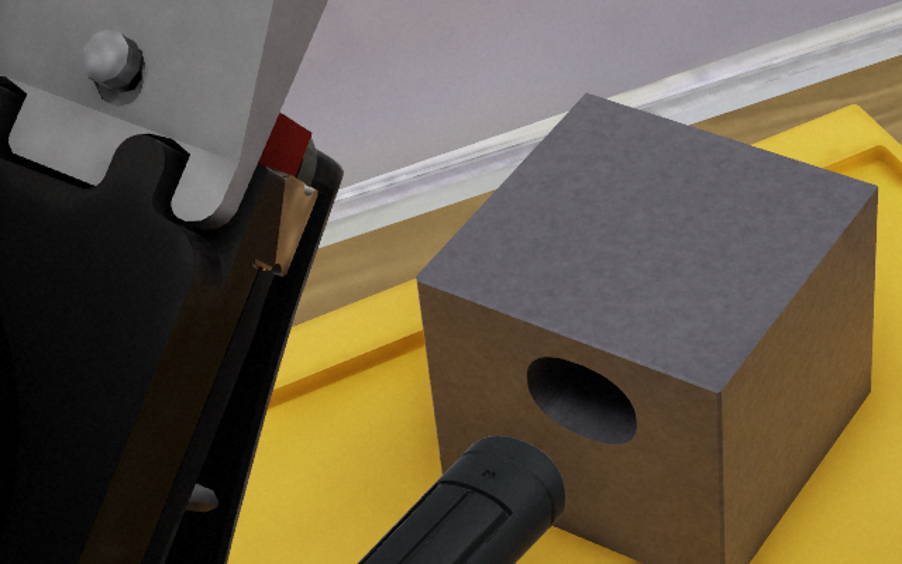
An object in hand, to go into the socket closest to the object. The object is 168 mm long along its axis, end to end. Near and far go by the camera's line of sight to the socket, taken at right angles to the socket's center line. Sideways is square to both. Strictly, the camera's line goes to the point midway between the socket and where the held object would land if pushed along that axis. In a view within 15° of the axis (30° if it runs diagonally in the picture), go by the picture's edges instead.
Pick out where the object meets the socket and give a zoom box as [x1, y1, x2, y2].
[380, 134, 810, 564]
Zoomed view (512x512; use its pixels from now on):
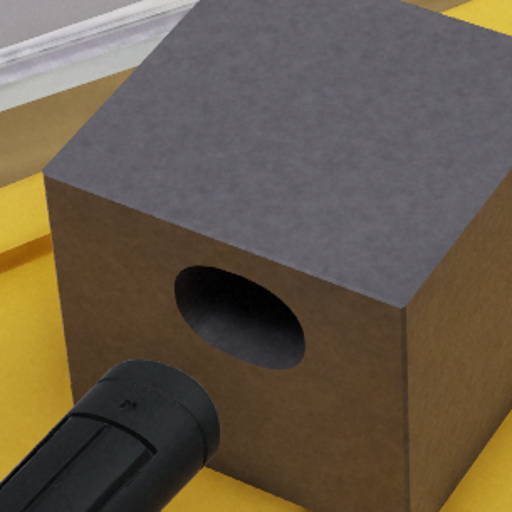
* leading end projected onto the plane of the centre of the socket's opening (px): (252, 303)
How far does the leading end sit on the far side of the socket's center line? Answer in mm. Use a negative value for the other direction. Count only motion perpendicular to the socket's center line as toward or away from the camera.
-4.6
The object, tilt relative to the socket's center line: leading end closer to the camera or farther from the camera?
farther
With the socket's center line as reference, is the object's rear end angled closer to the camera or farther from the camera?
closer
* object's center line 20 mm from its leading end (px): (91, 485)
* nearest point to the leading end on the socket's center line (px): (158, 416)
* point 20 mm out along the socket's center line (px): (163, 409)
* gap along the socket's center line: 21.5 mm
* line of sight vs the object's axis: 48°
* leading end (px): (171, 402)
